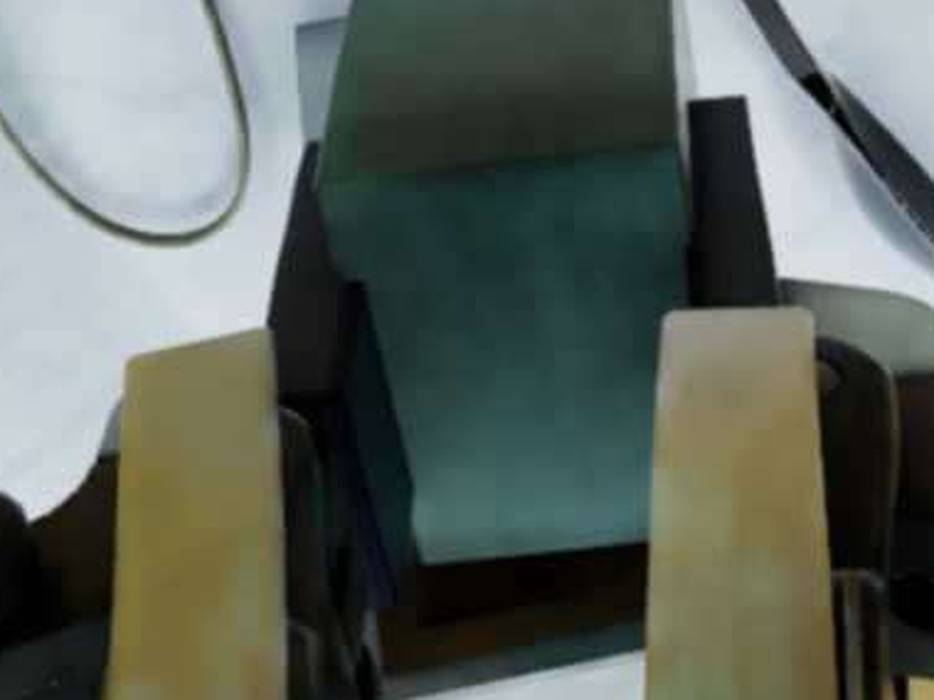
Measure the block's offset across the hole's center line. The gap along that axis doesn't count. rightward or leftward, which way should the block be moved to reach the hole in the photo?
leftward

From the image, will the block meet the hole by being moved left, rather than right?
Yes

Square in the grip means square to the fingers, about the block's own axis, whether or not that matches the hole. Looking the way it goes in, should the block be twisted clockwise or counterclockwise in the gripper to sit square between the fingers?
It should be twisted counterclockwise in the gripper.

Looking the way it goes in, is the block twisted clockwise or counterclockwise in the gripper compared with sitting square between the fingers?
It's twisted clockwise in the gripper.

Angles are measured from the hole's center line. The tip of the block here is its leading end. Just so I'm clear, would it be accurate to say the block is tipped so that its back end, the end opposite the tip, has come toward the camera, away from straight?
No

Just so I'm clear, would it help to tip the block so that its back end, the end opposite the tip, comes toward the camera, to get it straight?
Yes

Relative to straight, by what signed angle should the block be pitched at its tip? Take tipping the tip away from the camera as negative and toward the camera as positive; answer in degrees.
-3°

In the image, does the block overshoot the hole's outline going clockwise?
Yes.

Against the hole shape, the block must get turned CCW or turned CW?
CCW
